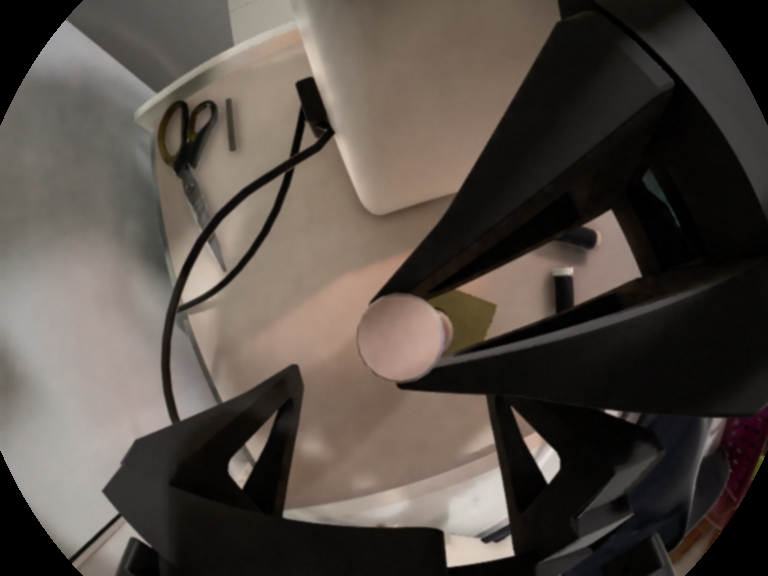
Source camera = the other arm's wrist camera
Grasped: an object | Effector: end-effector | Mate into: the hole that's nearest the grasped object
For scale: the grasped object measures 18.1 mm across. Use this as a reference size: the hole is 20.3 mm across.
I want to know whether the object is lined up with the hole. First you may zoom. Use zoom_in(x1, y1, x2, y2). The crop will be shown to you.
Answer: zoom_in(380, 270, 480, 370)
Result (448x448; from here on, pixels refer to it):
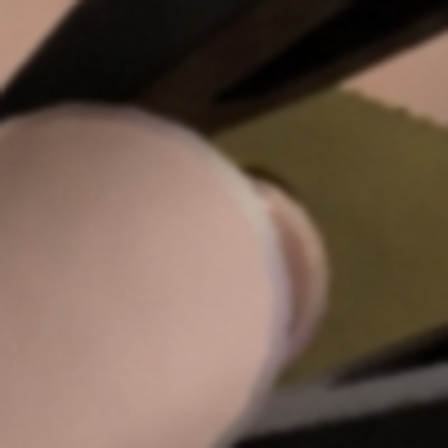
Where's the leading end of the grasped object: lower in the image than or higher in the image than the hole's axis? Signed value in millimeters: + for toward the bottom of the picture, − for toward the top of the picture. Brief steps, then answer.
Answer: Leading end at (220,281), hole at (214,249)
Gap along the axis ≈ 27.3 mm
Pushed straight in, it lands at (249,271)
Its miss has a component of 22.1 px toward the bottom of the picture
Scale that way ≈ 9.47 px/mm
Offset = 22.1 / 9.47 = 2.3 mm
Answer: 2.3
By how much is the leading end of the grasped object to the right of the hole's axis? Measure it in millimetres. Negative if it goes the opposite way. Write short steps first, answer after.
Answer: Leading end at (220,281), hole at (214,249)
Gap along the axis ≈ 27.3 mm
Pushed straight in, it lands at (249,271)
Its miss has a component of 35.2 px to the right
Scale that way ≈ 9.41 px/mm
Offset = 35.2 / 9.41 = 3.7 mm
Answer: 3.7
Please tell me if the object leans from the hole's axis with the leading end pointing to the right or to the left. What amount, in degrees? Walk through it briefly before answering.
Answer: Leading end at (220,281)
50 mm back along its center line: (93,304)
If it were straight, that would be at (99,319)
The difference has a component of 5.3 px to the left
At about 21.18 px/mm, that's 5.3 / 21.18 = 0.3 mm
Its back end leans asin(0.3 / 50) = 0° that way
Answer: 0°
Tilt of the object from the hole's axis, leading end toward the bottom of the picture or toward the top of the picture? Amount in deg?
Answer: down, 1°
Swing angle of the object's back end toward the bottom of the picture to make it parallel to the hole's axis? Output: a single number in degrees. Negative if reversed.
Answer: 1
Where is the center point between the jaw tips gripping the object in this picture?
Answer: (61,328)
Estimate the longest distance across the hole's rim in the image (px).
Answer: 194 px
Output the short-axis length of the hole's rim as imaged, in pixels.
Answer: 189 px
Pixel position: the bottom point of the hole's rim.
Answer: (214,346)
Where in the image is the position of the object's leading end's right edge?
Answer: (328,279)
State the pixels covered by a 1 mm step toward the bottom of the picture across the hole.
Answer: 9.5
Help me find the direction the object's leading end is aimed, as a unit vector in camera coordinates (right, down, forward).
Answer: [0.27, 0.13, 0.95]
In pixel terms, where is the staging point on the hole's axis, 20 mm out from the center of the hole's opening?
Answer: (188,252)
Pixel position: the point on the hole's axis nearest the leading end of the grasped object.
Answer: (176,253)
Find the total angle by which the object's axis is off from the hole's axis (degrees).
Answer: 1°
